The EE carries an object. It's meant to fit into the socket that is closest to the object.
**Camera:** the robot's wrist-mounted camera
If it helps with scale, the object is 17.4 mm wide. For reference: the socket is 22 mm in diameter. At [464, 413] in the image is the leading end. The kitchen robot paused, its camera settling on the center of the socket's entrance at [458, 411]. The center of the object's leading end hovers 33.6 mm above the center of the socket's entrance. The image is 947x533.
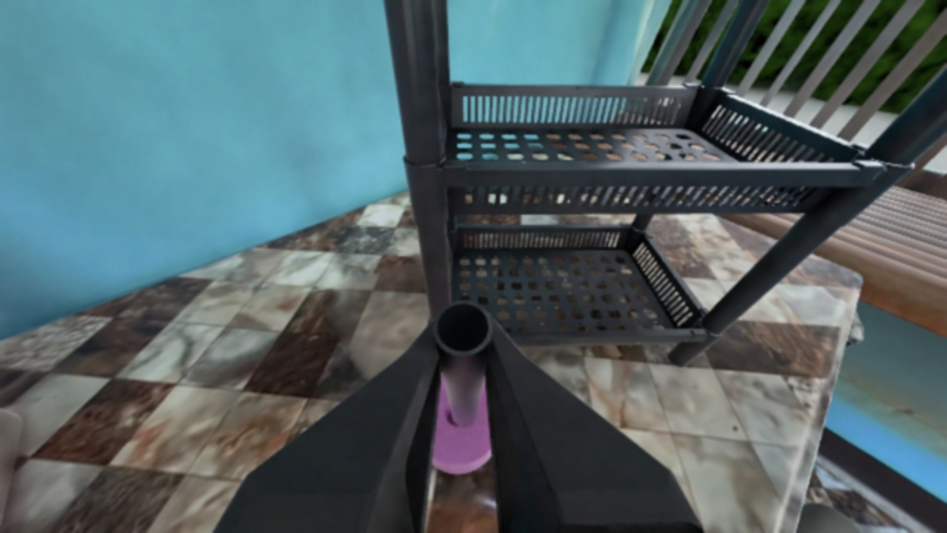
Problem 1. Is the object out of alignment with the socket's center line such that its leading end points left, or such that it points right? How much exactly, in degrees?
0°
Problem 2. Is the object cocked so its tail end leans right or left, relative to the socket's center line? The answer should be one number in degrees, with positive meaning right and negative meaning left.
0
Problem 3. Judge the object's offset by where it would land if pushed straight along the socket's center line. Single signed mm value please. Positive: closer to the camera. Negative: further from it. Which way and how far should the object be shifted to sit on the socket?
-13.0
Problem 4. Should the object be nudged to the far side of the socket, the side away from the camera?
Yes
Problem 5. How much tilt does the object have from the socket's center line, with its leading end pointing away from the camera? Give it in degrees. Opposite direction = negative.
+9
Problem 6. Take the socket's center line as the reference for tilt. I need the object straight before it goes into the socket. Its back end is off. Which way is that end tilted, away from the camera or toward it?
Toward the camera.
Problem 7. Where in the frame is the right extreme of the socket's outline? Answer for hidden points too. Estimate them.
[472, 410]
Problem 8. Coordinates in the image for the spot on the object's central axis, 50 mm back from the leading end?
[464, 396]
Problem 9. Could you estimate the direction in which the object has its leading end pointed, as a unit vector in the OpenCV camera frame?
[-0.02, 0.59, 0.81]
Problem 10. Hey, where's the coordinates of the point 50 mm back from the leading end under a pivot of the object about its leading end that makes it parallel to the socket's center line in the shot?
[464, 381]
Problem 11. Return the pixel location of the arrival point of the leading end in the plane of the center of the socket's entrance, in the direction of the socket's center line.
[464, 428]
